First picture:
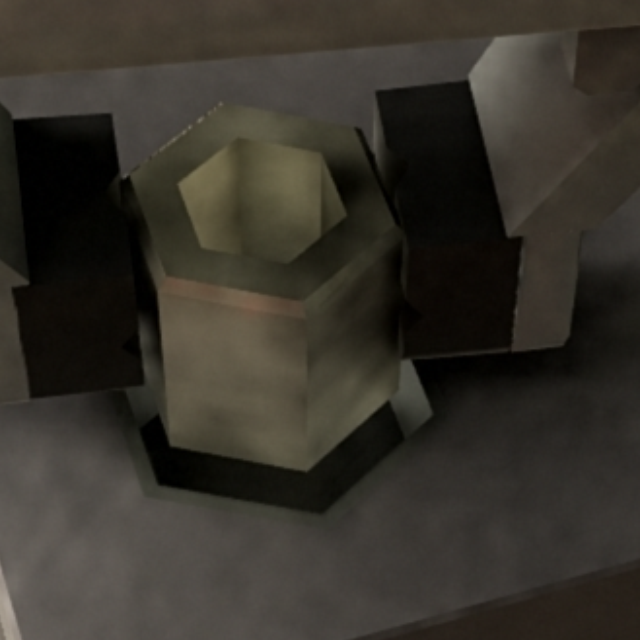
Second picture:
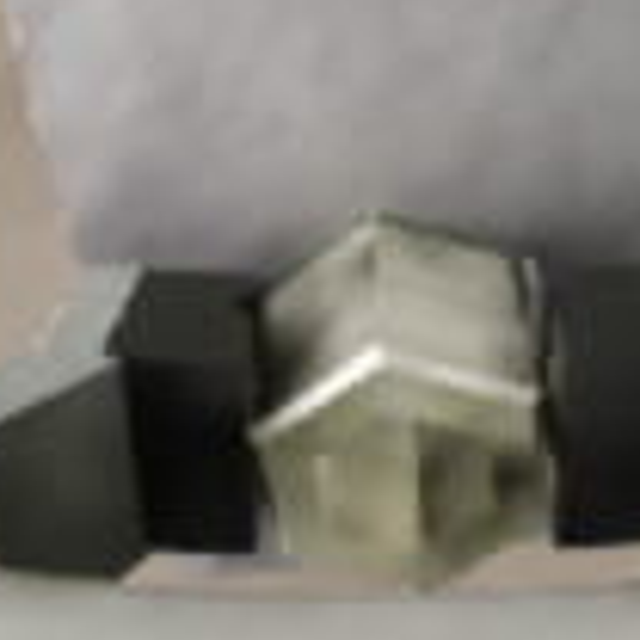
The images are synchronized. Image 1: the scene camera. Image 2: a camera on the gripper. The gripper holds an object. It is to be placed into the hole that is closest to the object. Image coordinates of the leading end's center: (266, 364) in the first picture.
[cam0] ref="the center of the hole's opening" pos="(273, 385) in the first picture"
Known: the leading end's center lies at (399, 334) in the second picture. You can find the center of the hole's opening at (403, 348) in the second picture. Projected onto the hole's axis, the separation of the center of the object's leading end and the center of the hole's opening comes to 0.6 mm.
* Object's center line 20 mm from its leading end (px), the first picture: (262, 215)
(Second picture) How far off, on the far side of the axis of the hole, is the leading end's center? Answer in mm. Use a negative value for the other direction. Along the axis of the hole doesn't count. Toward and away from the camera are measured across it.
-1.9
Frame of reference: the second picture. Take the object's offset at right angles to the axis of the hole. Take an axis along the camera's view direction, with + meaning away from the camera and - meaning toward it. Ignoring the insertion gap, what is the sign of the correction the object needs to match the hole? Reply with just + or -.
+
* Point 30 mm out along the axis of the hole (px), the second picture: (411, 582)
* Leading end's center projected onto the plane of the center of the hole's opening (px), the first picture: (266, 368)
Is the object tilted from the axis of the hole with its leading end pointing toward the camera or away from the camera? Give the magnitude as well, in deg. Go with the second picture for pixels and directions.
Away, 1 deg
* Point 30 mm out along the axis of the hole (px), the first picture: (266, 161)
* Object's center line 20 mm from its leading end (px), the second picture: (405, 471)
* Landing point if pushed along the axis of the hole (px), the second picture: (399, 331)
